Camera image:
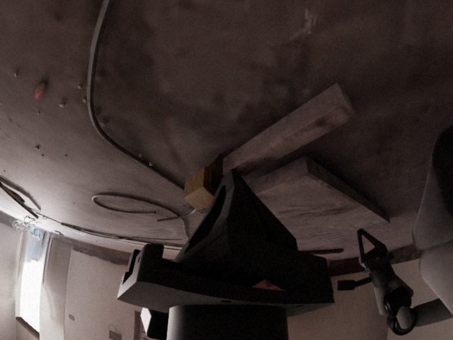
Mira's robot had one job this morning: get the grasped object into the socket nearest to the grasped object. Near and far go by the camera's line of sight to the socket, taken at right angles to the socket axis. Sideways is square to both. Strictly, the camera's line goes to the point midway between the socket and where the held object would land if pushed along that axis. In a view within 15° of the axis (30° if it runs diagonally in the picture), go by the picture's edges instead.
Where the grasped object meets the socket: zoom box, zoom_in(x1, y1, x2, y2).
zoom_in(180, 120, 280, 220)
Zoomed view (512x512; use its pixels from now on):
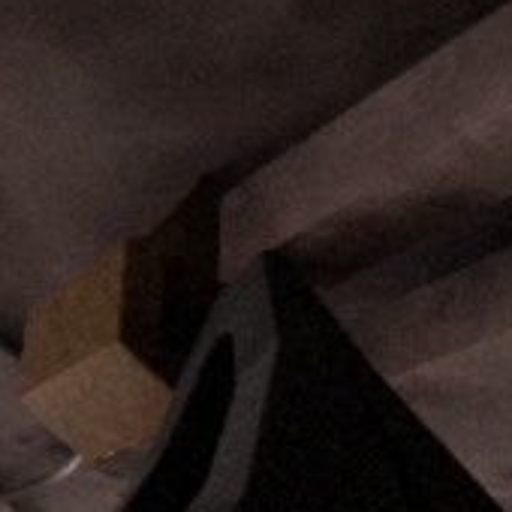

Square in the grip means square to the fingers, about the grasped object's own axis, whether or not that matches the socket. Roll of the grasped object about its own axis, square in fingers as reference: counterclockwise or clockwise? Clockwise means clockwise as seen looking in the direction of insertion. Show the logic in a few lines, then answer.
Across its leading end, its midline runs from [257, 295] to [258, 211]
Square in the fingers, that would run from [250, 291] to [265, 214]
So it's rolled about 11° counterclockwise
Answer: Counterclockwise

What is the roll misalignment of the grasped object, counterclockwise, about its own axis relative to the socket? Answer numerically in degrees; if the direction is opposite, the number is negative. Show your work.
Across its leading end, its midline runs from [257, 295] to [258, 211]
Matched to the socket, that would run from [257, 295] to [259, 211]
So it's rolled about 0°
Answer: 0

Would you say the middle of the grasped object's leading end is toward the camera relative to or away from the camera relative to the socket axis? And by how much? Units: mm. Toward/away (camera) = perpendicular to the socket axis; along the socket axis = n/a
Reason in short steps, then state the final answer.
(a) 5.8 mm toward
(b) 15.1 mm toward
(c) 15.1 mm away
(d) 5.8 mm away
Leading end at [258, 252], socket at [202, 313]
Gap along the axis ≈ 13.0 mm
Pushed straight in, it lands at [212, 279]
Its miss has a component of 25.3 px away from the camera
Scale that way ≈ 4.38 px/mm
Offset = 25.3 / 4.38 = 5.8 mm
Answer: d

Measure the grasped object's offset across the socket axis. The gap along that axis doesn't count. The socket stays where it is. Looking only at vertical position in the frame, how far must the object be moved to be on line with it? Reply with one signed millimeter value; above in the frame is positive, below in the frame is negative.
-4.2 mm

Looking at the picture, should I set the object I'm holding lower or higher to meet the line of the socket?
lower

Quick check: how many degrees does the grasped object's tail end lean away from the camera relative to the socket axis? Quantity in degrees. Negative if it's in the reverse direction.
0

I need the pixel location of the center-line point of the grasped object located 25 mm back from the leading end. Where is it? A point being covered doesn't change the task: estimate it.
[362, 190]

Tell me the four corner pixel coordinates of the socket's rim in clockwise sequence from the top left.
[163, 256], [243, 284], [241, 370], [158, 345]

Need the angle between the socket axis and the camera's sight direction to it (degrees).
41 degrees

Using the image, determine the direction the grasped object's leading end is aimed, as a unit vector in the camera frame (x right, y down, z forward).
[-0.60, 0.36, 0.71]

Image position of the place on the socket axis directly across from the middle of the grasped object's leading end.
[249, 287]
